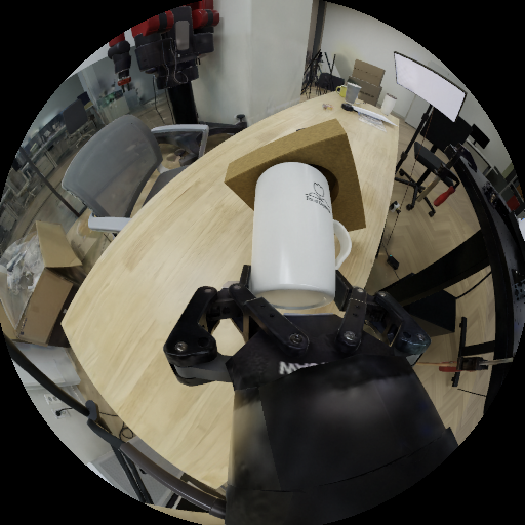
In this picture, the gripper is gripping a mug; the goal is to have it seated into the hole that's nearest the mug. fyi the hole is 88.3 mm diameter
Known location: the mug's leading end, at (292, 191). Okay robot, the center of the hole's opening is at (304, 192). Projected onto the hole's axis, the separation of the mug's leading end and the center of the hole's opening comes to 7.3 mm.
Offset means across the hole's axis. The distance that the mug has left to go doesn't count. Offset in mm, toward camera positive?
9.6 mm
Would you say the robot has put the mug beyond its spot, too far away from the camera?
No
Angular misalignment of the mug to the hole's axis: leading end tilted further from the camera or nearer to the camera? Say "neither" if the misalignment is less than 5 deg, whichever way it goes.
neither
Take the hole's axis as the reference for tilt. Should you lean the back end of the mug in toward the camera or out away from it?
away
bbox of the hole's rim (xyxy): [267, 163, 339, 213]
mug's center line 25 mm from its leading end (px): (293, 206)
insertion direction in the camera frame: [0.04, -0.92, 0.39]
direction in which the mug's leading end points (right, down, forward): [0.08, -0.89, 0.45]
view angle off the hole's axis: 45 deg
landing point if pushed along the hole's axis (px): (292, 187)
